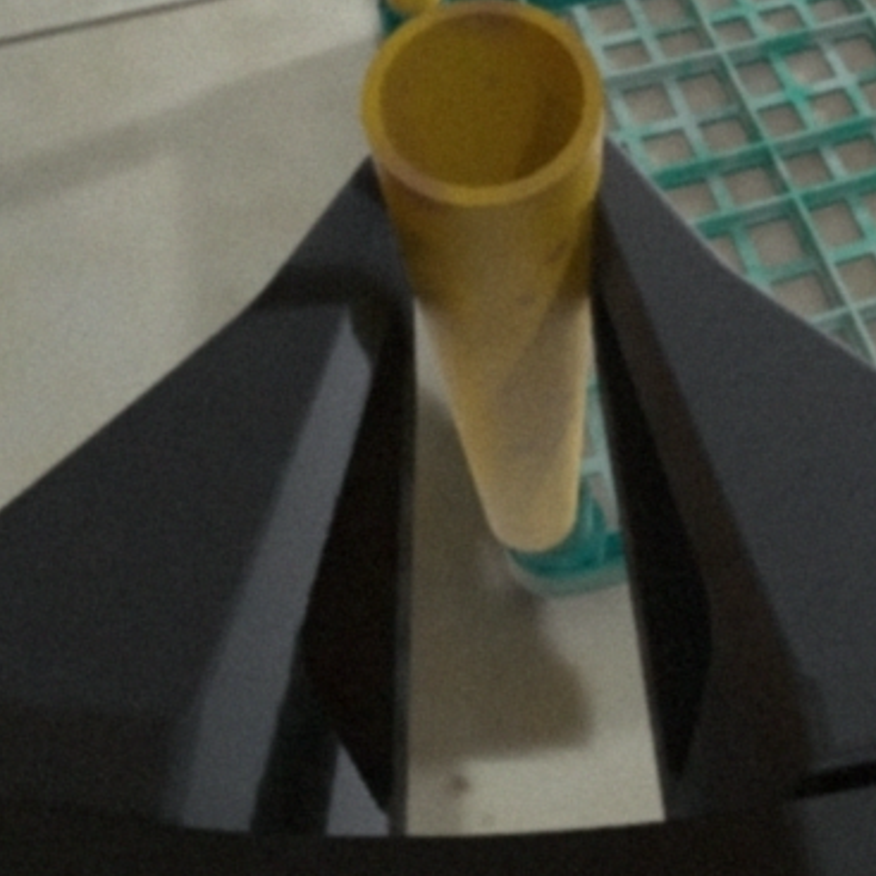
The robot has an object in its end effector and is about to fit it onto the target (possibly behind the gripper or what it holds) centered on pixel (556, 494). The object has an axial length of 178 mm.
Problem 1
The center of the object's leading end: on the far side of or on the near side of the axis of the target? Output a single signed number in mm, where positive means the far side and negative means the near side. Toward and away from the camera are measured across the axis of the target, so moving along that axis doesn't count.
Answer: -5.3
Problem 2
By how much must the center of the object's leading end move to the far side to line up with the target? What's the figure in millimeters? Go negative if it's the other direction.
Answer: +5.3
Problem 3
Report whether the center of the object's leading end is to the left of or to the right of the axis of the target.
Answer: left
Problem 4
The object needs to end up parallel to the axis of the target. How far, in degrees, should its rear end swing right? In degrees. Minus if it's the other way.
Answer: 0
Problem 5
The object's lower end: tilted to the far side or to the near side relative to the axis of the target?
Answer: far side
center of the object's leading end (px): [531, 510]
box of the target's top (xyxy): [522, 464, 590, 525]
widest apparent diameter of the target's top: 69 px
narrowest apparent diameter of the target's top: 61 px
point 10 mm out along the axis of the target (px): [555, 478]
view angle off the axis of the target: 22°
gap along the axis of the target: 4.8 mm
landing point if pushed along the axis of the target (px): [532, 517]
